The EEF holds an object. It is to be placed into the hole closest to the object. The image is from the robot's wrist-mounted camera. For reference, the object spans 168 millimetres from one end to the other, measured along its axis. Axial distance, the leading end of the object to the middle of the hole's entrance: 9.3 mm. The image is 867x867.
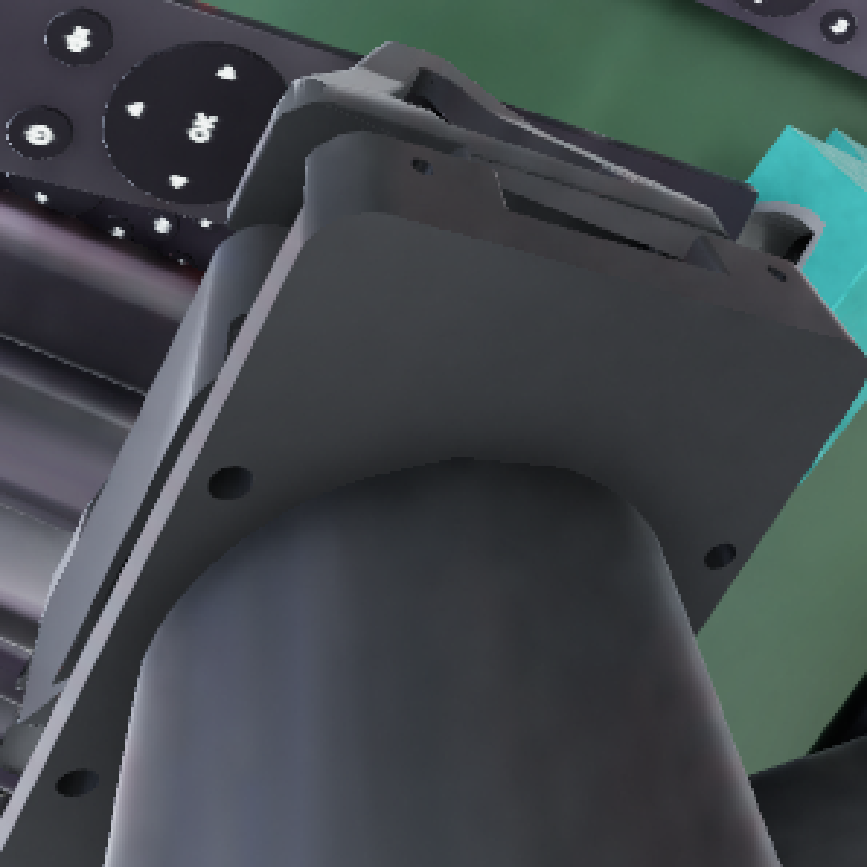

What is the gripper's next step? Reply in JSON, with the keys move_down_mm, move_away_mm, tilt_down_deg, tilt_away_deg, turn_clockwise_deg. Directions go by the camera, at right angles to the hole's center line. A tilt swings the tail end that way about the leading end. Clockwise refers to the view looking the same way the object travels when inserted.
{"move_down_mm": 5.7, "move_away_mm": -4.4, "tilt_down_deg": 0, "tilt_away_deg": -16, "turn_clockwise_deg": 0}
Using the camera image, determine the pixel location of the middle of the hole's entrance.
(737, 282)
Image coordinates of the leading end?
(706, 248)
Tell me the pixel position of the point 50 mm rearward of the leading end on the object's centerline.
(536, 199)
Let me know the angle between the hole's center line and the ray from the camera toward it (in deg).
34 degrees
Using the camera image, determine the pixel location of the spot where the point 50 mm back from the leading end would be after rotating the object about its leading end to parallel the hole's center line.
(571, 206)
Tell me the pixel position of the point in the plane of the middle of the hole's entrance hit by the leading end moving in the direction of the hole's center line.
(727, 254)
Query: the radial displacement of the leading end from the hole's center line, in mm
7 mm
